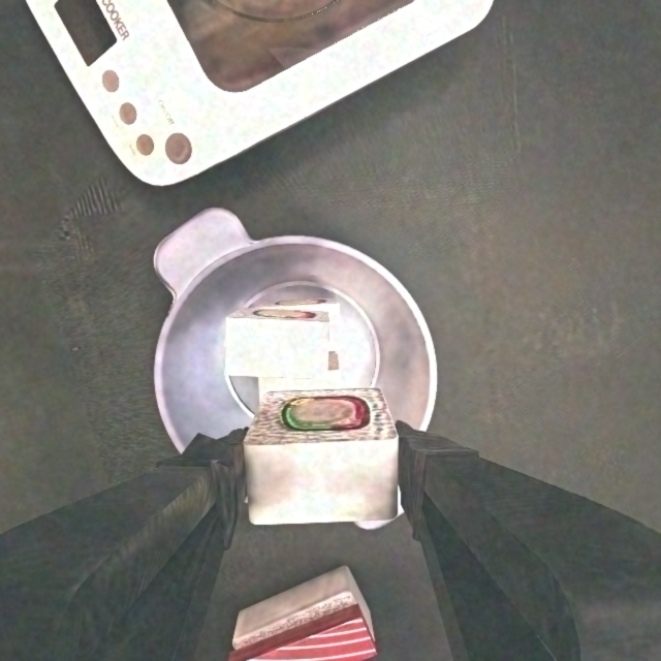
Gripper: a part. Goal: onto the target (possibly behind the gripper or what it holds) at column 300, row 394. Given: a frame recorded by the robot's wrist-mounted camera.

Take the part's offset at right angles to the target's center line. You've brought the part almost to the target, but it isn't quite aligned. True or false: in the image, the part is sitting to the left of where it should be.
False

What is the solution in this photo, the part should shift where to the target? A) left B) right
A

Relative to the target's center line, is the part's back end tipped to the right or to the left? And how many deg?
Left, 1°

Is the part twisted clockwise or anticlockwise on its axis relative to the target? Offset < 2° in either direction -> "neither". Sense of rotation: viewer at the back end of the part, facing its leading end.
neither

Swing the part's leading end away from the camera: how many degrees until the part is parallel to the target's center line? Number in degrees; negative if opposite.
+4

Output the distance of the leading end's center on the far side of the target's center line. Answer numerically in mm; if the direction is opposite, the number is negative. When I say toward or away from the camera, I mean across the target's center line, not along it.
-8.1

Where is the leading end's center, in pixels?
[324, 419]

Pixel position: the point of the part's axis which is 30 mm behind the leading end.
[324, 468]

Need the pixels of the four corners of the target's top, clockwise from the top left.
[258, 374], [338, 369], [341, 414], [261, 419]

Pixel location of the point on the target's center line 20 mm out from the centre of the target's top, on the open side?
[298, 409]

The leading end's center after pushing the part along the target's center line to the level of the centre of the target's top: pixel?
[321, 377]
